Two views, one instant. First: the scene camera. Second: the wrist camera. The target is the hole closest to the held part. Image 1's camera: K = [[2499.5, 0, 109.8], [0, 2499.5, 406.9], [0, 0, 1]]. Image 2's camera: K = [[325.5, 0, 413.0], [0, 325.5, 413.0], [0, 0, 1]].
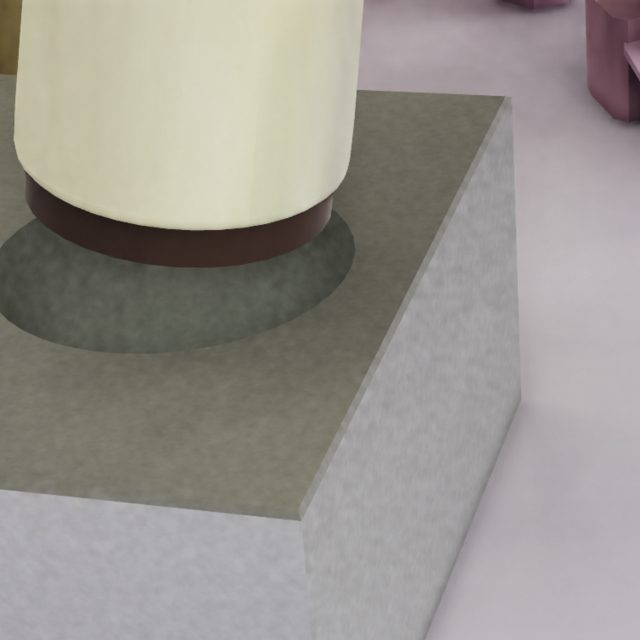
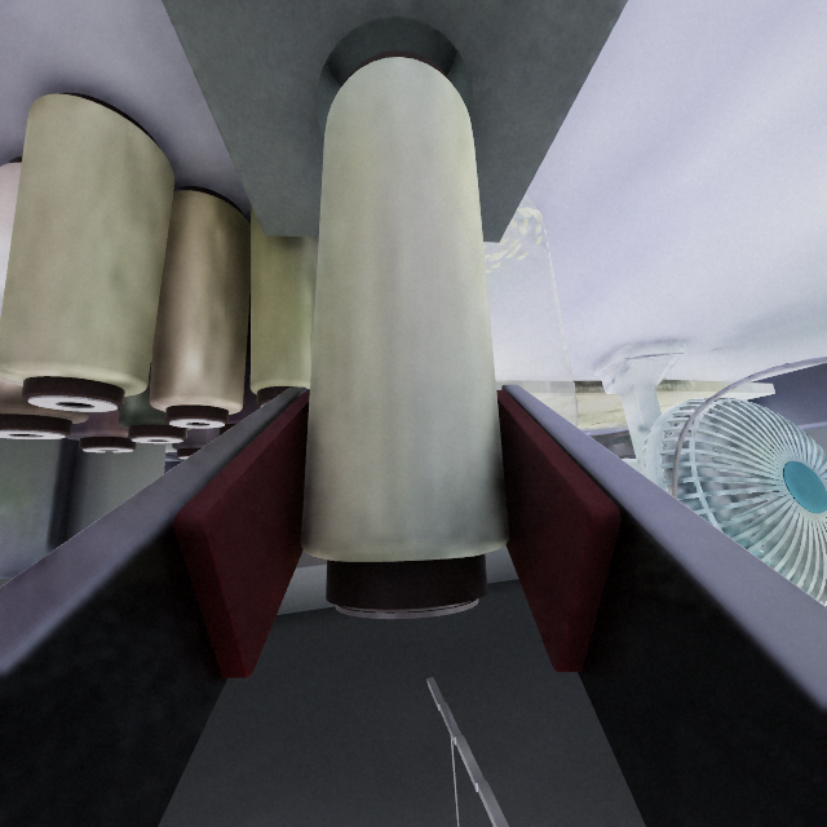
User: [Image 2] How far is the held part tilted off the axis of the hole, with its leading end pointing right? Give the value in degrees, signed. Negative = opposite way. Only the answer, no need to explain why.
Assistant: 2

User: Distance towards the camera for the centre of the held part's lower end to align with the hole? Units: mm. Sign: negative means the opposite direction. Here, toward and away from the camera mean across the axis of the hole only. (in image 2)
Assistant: -2

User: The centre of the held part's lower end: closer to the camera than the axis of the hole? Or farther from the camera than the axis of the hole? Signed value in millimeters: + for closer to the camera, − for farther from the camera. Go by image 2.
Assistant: 2

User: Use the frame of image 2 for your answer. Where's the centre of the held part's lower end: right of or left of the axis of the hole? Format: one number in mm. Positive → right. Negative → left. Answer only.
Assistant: 1

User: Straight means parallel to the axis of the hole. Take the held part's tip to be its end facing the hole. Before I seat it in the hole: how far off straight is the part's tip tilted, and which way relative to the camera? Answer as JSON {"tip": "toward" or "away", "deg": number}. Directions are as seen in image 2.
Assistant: {"tip": "away", "deg": 9}

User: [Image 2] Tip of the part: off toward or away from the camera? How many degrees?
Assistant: Away, 9°
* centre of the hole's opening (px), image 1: (169, 259)
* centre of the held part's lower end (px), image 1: (178, 194)
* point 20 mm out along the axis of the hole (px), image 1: (154, 118)
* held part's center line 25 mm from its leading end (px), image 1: (191, 9)
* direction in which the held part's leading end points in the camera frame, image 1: [-0.05, 0.85, 0.52]
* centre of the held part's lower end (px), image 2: (399, 141)
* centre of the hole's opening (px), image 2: (396, 123)
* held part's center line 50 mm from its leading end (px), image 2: (403, 273)
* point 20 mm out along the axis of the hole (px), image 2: (400, 177)
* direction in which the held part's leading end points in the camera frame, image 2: [-0.03, -0.94, 0.35]
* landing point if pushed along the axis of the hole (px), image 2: (397, 115)
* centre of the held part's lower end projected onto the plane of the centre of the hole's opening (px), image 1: (185, 261)
